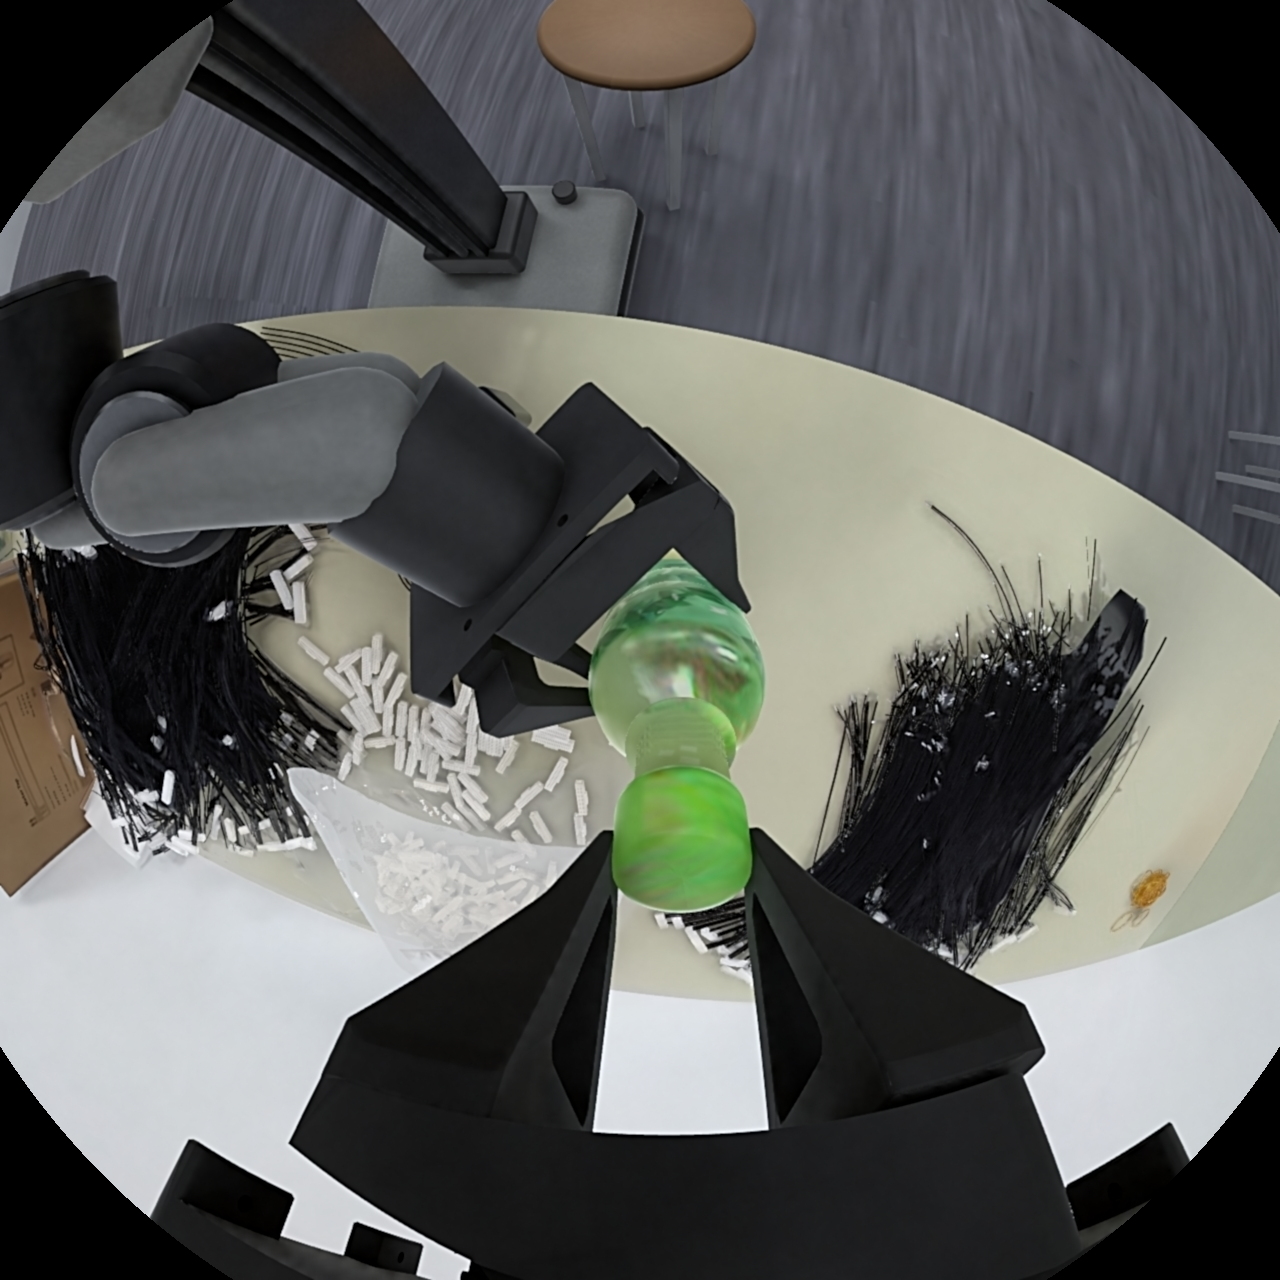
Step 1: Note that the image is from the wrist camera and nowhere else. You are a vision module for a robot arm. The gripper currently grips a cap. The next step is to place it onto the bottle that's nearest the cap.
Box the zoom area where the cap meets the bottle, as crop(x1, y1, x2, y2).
crop(590, 730, 800, 940)
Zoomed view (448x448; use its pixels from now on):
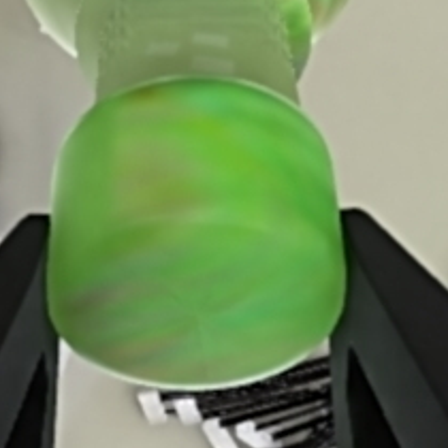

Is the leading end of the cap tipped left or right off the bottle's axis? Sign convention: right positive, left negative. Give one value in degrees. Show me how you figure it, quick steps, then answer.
Leading end at x=192, y=175
10 mm back along its center line: x=194, y=244
If it were straight, that would be at x=193, y=235
The difference has a component of 0.6 px right
At about 9.89 px/mm, that's 0.6 / 9.89 = 0.1 mm
Its rear end leans asin(0.1 / 10) = 1° that way, so its leading end points left
Answer: -1

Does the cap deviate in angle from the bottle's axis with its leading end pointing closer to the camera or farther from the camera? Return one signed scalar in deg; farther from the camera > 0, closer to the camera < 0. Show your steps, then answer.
If it were straight, the cap would be seen about 39° from end-on
It's seen about 46° from end-on
Its rear end leans 46 - 39 = 7° farther from the camera, so its leading end points closer to the camera
Answer: -7
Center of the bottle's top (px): x=197, y=117
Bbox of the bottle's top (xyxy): [93, 29, 300, 195]
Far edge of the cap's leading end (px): x=194, y=261
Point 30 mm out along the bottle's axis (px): x=201, y=297
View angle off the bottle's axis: 36°
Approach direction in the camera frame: [0.05, -0.34, 0.94]
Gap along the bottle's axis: 11.2 mm
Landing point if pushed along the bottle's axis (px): x=191, y=115
